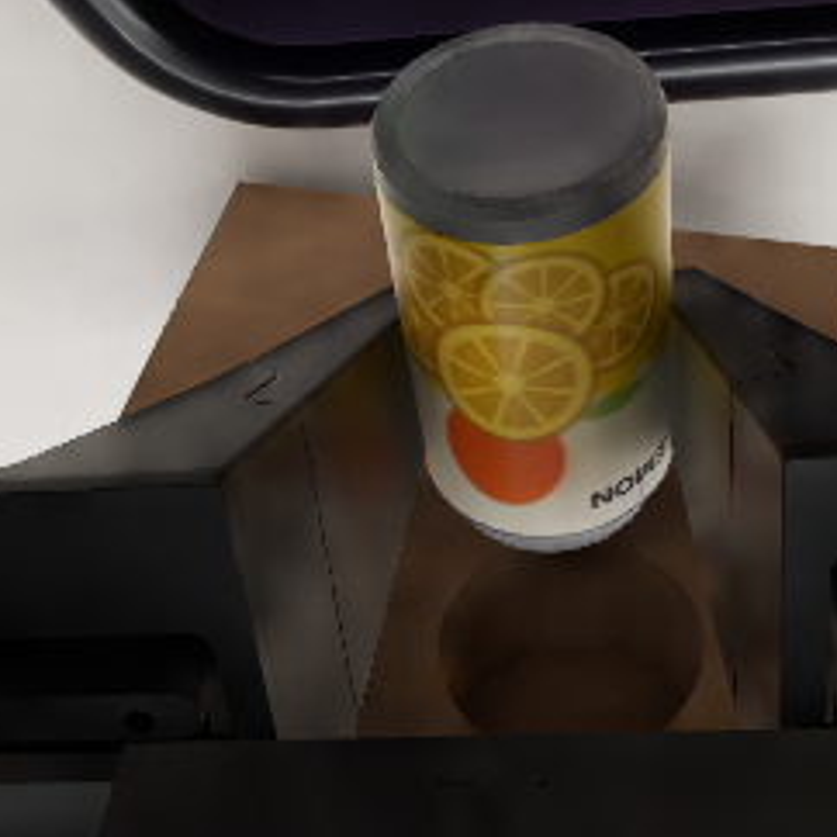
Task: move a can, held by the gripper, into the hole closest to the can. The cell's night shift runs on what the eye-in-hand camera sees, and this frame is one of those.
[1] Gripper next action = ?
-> Move the can 3.8 mm toward the camera. Then guide it straight in.
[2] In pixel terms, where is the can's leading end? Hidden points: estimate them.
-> [552, 473]
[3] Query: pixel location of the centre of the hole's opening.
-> [569, 643]
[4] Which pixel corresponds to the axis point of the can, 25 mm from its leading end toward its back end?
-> [536, 321]
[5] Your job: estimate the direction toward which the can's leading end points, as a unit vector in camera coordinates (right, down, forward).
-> [0.15, 0.63, 0.76]
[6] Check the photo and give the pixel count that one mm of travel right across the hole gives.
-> 7.9
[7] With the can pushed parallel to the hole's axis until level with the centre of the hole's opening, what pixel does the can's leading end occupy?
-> [563, 619]
